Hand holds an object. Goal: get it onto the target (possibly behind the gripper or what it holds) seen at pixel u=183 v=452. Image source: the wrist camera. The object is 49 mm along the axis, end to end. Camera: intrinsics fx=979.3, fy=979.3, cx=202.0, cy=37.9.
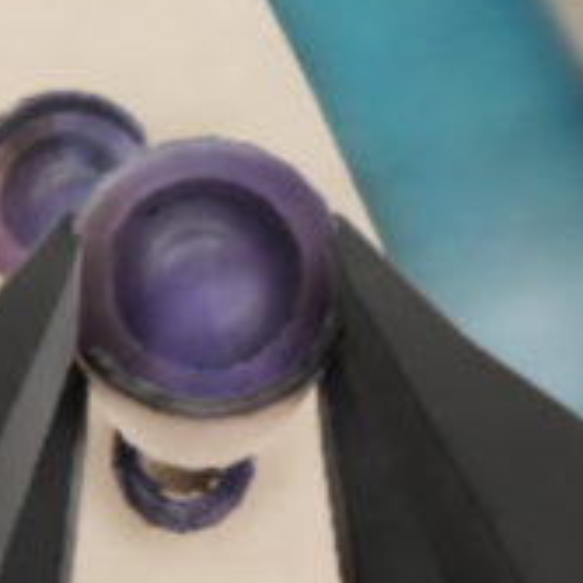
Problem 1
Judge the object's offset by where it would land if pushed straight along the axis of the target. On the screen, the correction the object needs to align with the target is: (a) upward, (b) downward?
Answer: (b) downward
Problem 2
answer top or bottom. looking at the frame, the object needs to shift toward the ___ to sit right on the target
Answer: bottom
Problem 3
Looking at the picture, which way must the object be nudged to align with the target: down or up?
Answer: Down
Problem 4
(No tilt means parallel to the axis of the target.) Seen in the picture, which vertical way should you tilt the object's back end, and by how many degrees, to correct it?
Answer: Down, 6°
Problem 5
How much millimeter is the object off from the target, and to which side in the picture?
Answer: 3.0 mm to the right
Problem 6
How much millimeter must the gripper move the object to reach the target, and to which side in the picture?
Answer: 3.0 mm to the left
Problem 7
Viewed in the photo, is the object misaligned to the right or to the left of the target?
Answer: Right
